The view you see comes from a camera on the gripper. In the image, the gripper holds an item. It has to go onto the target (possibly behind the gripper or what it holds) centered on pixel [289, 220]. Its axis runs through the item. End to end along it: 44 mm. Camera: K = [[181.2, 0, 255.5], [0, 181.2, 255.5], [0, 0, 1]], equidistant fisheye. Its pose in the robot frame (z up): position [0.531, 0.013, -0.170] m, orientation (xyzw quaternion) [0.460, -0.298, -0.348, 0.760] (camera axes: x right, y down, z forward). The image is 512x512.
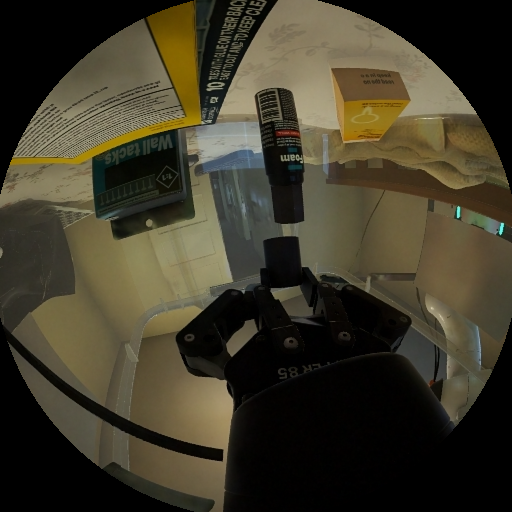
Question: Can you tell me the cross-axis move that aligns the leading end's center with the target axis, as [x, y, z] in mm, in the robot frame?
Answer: [5.8, -8.8, 0.0]
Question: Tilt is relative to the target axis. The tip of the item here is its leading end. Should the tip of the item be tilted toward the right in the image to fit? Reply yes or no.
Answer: yes
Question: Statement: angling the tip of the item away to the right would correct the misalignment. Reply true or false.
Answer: true
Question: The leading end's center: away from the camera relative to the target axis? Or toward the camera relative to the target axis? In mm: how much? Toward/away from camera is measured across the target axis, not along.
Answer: Unclear from this view: somewhere between 16 mm toward and 1 mm away. A closer look or another angle would help.
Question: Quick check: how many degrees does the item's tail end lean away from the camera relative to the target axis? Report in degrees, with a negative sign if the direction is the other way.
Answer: -28
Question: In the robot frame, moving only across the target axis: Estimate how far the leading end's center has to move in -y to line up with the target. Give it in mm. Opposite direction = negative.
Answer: +9
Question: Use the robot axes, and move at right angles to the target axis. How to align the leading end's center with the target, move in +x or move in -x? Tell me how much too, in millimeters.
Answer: +x, 6 mm
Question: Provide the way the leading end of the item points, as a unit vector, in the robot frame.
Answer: [-0.36, -0.29, -0.89]
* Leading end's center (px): (280,239)
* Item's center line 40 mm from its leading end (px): (284,281)
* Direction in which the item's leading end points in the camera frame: [-0.10, -0.99, 0.07]
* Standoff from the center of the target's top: 18 mm
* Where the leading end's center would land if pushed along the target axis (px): (278,221)
